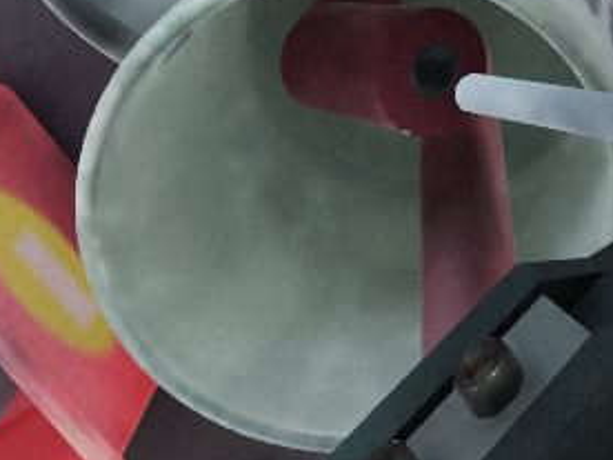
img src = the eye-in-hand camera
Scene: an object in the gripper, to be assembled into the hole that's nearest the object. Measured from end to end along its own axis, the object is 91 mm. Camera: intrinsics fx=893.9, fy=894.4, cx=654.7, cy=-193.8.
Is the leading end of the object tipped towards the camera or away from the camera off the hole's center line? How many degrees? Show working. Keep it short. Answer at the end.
Leading end at (469, 92)
30 mm back along its center line: (575, 110)
If it were straight, that would be at (578, 109)
The difference has a component of 3.2 px towards the camera
At about 5.03 px/mm, that's 3.2 / 5.03 = 0.6 mm
Its tail end leans asin(0.6 / 30) = 1° that way, so its leading end points away from the camera
=> Away, 1 degree
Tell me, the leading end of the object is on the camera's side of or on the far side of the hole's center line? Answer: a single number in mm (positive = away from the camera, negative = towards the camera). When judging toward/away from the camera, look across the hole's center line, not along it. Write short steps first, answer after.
Leading end at (469, 92), hole at (435, 70)
Gap along the axis ≈ 16.8 mm
Pushed straight in, it lands at (420, 84)
Its miss has a component of 12.1 px towards the camera
Scale that way ≈ 4.58 px/mm
Offset = 12.1 / 4.58 = 2.6 mm
=> -2.6
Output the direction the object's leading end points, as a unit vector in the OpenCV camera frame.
[-0.68, 0.13, 0.72]
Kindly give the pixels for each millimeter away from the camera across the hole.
4.5
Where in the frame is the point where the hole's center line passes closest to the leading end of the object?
(484, 77)
